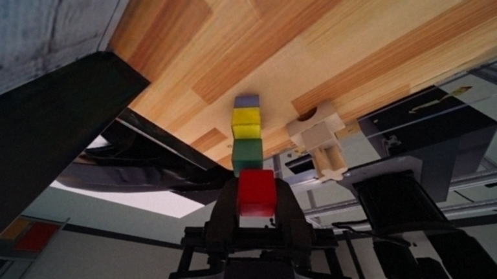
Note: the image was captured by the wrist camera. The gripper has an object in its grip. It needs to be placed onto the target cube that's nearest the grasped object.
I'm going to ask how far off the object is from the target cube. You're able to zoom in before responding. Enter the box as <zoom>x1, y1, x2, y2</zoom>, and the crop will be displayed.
<zoom>210, 150, 310, 250</zoom>
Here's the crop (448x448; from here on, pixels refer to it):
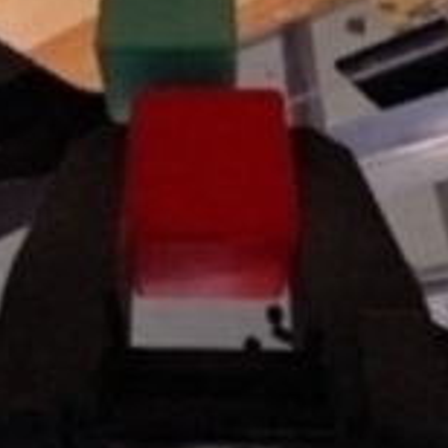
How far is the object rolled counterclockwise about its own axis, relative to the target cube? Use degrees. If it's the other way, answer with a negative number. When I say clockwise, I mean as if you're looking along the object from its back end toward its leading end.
-0.7
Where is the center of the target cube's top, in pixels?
(169, 89)
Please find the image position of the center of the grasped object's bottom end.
(207, 127)
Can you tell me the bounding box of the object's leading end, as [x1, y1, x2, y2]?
[131, 85, 283, 162]
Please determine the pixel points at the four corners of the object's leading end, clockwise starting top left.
(131, 86), (283, 85), (273, 162), (142, 162)
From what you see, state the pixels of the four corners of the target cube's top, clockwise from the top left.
(93, 51), (237, 48), (235, 123), (110, 125)
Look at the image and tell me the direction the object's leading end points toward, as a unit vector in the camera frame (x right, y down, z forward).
[0.02, -0.71, 0.70]
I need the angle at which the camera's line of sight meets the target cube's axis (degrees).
57.6°
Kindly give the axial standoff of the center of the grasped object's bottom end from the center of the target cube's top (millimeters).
9 mm
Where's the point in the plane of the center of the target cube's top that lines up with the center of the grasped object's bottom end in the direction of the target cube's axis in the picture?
(206, 90)
